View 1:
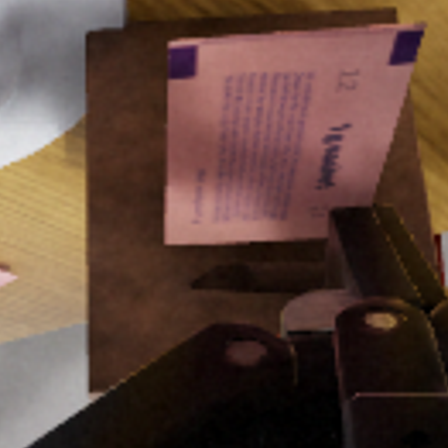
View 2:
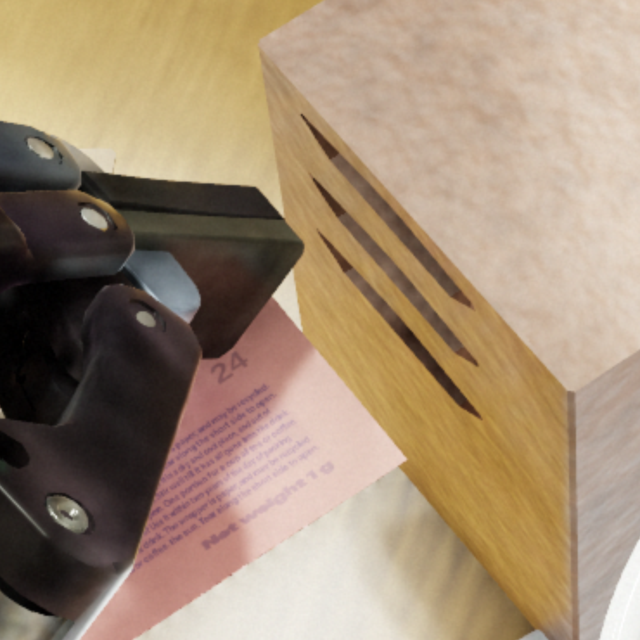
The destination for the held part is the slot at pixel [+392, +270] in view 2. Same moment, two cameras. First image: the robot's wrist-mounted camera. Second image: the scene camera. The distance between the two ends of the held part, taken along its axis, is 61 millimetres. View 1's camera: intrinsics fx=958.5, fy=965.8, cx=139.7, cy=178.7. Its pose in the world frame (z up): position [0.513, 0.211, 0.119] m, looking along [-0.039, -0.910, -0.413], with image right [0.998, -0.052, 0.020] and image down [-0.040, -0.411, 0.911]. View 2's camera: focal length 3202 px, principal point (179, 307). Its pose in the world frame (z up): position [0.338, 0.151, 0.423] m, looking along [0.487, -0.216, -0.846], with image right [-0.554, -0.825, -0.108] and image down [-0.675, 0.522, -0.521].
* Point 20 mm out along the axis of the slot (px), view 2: (269, 349)
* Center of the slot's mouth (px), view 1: (289, 277)
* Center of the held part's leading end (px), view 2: (330, 365)
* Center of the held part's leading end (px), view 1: (263, 240)
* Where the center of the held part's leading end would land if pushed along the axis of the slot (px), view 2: (418, 308)
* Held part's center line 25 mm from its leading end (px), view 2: (175, 470)

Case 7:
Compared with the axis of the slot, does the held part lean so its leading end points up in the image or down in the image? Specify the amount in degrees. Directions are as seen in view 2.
Up, 1 degree

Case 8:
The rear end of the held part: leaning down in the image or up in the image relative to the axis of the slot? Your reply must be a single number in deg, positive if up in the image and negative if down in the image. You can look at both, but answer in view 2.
-1

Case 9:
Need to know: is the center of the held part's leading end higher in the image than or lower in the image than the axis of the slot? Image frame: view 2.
Lower

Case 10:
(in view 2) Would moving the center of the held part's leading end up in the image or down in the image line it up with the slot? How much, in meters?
Up, 0.0062 m

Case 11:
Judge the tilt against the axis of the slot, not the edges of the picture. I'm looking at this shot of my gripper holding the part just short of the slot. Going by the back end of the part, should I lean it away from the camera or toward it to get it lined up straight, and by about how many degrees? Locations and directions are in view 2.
Toward the camera, 4°

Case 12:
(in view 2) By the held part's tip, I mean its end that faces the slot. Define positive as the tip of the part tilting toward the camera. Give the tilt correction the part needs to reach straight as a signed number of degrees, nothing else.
-4
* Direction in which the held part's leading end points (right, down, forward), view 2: [0.82, -0.55, 0.14]
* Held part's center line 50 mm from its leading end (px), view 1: (291, 81)
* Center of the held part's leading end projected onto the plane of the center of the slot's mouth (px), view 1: (258, 267)

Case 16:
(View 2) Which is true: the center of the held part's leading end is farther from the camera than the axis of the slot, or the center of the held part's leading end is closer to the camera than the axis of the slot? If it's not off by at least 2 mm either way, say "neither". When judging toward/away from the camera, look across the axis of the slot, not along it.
neither
